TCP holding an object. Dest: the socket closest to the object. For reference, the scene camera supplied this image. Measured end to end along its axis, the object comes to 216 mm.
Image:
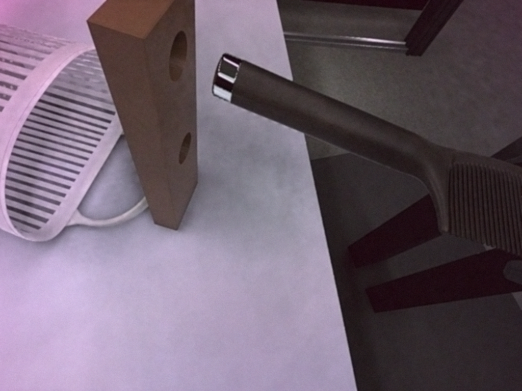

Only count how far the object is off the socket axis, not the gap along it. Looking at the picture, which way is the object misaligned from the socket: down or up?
Down

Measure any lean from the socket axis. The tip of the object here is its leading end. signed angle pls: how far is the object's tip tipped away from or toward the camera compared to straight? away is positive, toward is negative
-2.9°

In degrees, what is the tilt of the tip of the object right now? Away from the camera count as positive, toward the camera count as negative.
-2.9°

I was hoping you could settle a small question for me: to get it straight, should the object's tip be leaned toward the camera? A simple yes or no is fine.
No

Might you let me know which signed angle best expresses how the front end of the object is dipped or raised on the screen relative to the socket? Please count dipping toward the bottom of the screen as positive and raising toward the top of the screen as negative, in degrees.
-3.3°
